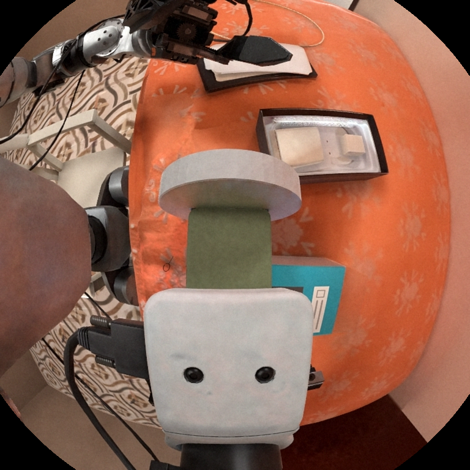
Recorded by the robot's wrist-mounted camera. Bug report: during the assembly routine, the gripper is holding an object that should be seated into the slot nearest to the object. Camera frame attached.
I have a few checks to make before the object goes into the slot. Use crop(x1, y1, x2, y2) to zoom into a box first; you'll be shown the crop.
crop(150, 170, 290, 310)
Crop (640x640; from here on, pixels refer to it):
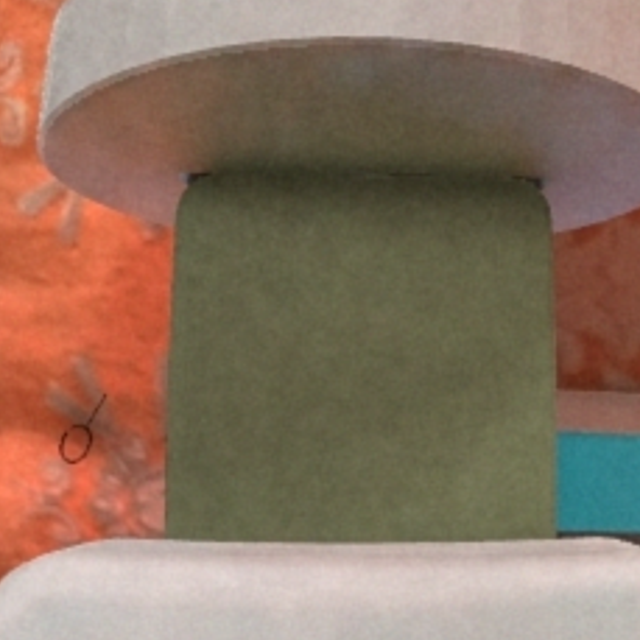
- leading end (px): (364, 177)
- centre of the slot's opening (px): (364, 180)
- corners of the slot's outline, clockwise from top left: (175, 172), (553, 178), (543, 191), (184, 185)
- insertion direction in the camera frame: [0.01, -0.99, 0.16]
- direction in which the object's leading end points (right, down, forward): [0.01, -0.98, 0.17]
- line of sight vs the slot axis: 73°
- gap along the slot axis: 0 mm
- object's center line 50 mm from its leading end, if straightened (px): (360, 436)
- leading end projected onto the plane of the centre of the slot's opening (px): (364, 176)
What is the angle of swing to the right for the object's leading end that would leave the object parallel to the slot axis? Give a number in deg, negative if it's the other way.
0
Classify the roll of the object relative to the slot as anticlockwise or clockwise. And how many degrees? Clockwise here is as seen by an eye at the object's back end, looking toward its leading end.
0°
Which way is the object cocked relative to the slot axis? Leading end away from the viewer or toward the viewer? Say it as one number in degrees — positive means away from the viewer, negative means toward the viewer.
1
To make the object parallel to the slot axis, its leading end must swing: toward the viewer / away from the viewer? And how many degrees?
toward, 1°
